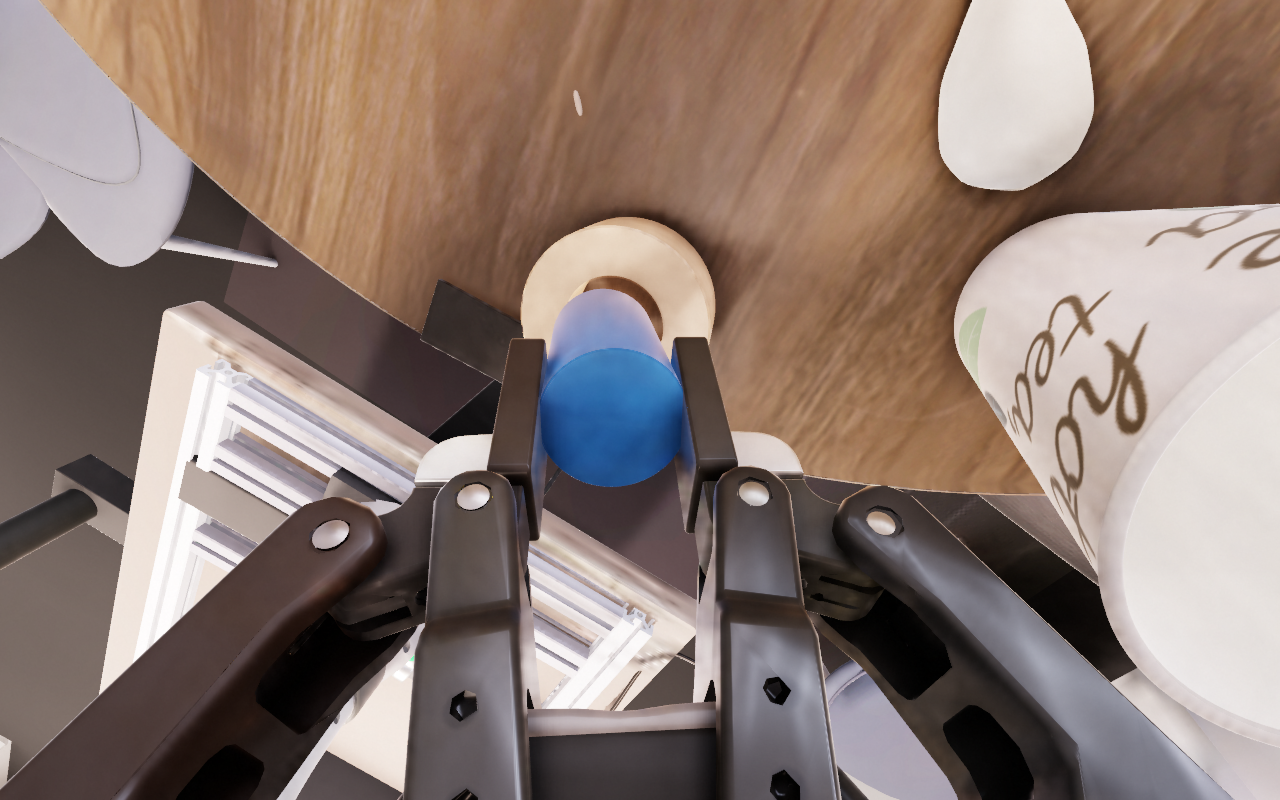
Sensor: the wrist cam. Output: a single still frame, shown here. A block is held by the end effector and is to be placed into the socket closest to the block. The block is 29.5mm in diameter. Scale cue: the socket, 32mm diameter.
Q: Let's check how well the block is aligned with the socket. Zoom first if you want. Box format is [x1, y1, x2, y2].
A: [390, 160, 760, 530]
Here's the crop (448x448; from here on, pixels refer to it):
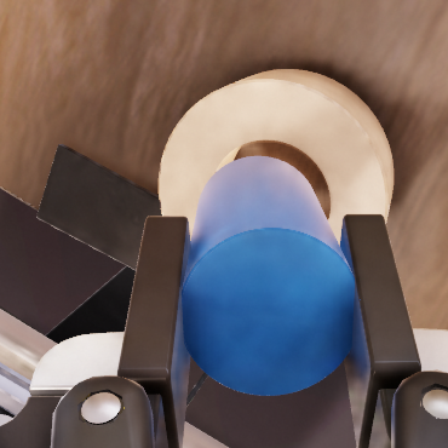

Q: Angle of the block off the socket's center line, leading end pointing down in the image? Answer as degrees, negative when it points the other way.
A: +1
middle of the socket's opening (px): (269, 202)
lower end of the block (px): (258, 216)
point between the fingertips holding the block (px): (266, 257)
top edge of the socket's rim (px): (268, 139)
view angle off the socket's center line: 21 degrees
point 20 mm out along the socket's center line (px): (250, 225)
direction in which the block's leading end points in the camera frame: [-0.10, -0.37, 0.92]
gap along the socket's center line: 12.4 mm
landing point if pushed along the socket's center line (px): (269, 202)
